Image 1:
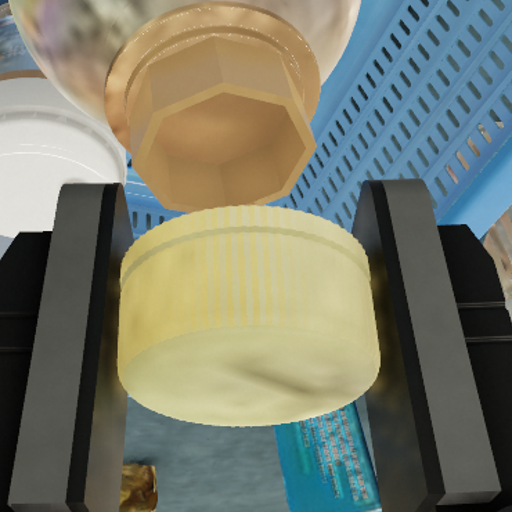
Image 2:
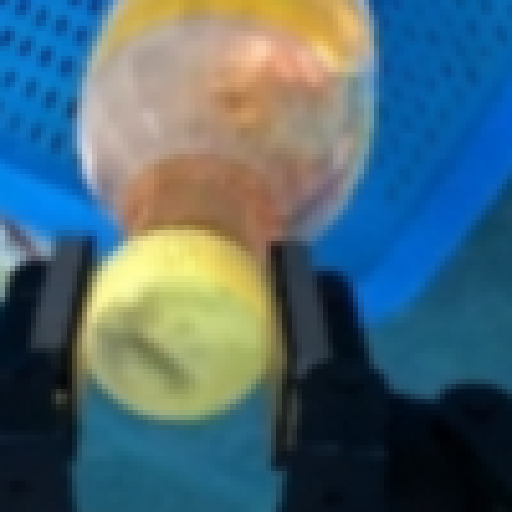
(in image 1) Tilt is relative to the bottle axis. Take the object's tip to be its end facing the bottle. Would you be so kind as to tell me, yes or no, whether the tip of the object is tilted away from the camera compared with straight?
No

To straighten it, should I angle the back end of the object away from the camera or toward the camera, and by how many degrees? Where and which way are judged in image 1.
Toward the camera, 7 degrees

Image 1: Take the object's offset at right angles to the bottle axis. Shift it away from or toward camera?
Toward

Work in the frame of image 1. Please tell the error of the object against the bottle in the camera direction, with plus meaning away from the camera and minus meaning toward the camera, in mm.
+4.5 mm

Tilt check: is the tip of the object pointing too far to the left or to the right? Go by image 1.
right

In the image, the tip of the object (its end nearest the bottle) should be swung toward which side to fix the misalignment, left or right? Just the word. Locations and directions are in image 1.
left

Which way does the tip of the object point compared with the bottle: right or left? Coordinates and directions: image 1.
Right
